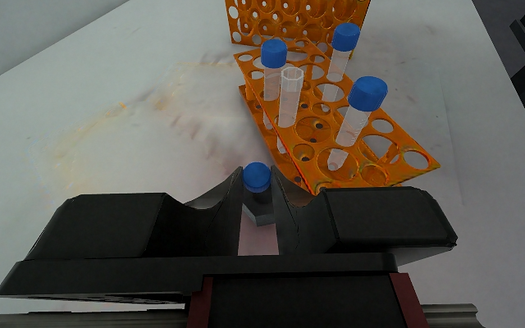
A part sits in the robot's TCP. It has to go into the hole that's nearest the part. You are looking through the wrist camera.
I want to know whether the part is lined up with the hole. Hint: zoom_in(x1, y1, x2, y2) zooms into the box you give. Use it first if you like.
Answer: zoom_in(210, 140, 310, 240)
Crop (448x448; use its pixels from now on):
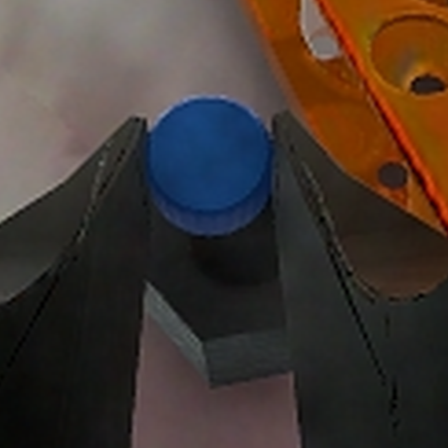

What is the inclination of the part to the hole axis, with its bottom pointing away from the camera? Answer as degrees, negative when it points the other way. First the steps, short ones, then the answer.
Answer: Bottom at (210, 174)
10 mm back along its center line: (208, 157)
If it were straight, that would be at (206, 144)
The difference has a component of 12.3 px towards the camera
At about 5.33 px/mm, that's 12.3 / 5.33 = 2.3 mm
Its upper end leans asin(2.3 / 10) = 13° that way, so its bottom points away from the camera
So: 13

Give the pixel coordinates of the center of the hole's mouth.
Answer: (242, 233)

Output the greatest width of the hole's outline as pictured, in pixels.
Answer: 114

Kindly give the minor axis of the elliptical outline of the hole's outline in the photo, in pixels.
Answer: 104

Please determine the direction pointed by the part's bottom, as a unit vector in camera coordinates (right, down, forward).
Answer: [0.01, 0.34, 0.94]

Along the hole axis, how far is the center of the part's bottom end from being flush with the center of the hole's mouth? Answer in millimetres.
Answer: 25.2 mm

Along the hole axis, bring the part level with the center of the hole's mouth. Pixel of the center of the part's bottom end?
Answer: (219, 236)
